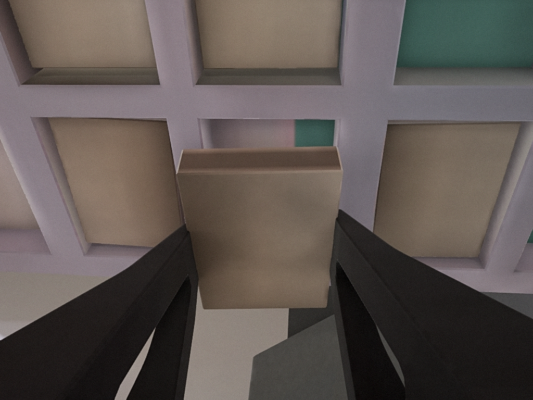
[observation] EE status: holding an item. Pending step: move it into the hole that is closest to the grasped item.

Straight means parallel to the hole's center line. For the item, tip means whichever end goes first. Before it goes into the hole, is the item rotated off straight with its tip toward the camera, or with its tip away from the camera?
It's rotated with its tip toward the camera.
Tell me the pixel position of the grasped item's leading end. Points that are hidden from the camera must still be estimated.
(262, 224)
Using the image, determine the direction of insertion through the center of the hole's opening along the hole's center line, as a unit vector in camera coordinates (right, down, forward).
[0.08, -0.60, 0.80]
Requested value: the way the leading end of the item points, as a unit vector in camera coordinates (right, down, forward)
[0.00, -0.66, 0.75]
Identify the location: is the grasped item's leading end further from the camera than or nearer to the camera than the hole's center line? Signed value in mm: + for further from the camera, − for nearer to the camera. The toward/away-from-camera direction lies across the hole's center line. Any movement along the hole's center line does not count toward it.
-5
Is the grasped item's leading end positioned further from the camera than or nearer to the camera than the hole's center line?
nearer
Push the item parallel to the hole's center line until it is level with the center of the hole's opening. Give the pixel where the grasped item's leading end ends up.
(267, 185)
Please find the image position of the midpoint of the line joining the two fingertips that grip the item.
(262, 235)
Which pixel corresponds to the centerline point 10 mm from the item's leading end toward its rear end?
(262, 251)
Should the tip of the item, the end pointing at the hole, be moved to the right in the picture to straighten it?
Yes
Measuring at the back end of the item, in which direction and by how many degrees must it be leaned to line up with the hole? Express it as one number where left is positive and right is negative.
+5°
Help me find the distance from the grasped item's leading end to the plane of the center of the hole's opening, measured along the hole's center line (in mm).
19
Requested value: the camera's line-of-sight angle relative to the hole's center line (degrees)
37
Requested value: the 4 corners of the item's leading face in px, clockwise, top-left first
(181, 148), (337, 145), (323, 281), (206, 283)
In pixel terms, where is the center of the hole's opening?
(270, 199)
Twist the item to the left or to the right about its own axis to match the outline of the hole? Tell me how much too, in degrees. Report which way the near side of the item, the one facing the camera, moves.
1° left
